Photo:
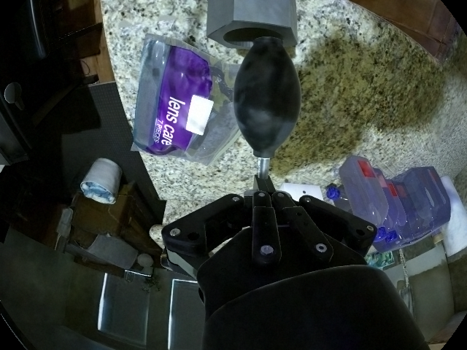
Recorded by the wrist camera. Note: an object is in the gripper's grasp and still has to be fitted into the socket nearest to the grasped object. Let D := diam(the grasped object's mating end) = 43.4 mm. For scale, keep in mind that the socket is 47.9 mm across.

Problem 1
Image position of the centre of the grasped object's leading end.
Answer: x=267, y=41
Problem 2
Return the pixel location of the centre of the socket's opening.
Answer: x=253, y=38
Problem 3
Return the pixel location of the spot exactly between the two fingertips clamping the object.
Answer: x=260, y=184
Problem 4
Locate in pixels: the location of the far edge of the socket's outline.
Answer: x=254, y=47
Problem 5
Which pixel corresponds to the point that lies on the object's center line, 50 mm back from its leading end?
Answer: x=267, y=100
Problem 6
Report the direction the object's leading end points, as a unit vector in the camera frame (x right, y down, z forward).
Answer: [0.01, -0.93, -0.36]
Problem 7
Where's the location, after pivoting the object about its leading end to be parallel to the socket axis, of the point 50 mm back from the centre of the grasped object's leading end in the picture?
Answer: x=266, y=100
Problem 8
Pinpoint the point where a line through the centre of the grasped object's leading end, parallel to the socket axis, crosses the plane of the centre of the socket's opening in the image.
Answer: x=268, y=40
